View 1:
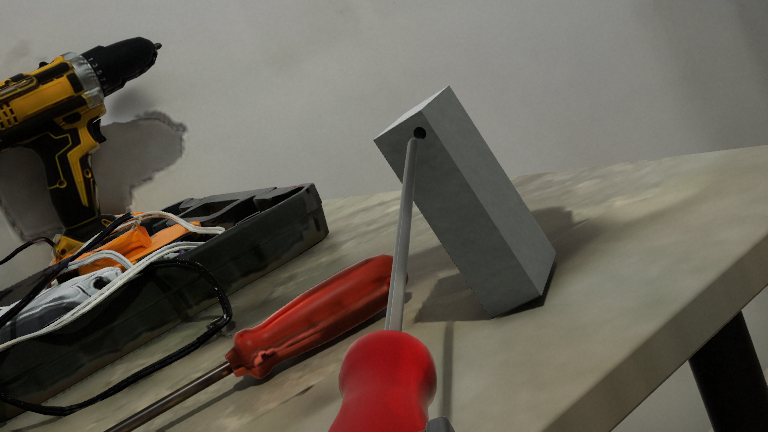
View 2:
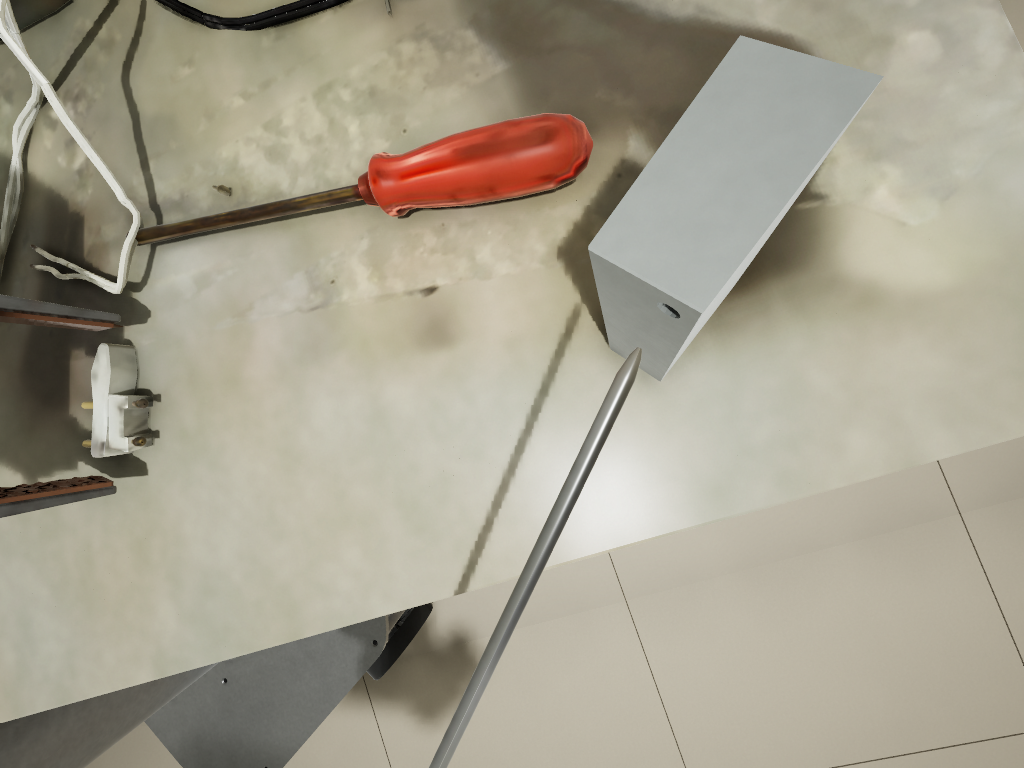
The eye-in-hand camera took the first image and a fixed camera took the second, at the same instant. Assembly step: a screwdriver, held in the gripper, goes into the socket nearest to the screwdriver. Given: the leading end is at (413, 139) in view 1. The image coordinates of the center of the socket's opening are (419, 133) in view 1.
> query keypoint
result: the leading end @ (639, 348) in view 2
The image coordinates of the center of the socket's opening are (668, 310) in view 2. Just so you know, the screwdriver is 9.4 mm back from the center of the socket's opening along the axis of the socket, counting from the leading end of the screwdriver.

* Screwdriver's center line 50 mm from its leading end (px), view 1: (408, 183)
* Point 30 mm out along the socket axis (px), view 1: (398, 153)
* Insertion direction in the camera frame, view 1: [0.30, -0.34, 0.89]
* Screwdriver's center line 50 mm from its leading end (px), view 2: (541, 550)
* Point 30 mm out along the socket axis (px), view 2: (578, 428)
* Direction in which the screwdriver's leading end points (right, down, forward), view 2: [0.38, -0.91, -0.18]
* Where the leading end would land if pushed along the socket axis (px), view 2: (668, 310)
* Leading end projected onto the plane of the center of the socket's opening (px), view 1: (419, 133)
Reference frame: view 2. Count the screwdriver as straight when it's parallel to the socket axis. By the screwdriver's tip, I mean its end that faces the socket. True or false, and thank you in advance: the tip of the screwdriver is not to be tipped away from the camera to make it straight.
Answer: False
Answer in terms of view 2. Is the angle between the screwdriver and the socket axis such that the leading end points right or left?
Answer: Left
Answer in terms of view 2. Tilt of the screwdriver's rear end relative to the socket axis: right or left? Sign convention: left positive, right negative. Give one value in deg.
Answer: -11
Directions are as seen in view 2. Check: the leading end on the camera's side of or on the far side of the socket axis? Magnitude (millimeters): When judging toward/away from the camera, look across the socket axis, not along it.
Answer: 0 mm
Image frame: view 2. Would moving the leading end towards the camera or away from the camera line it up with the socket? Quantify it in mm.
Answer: 0 mm
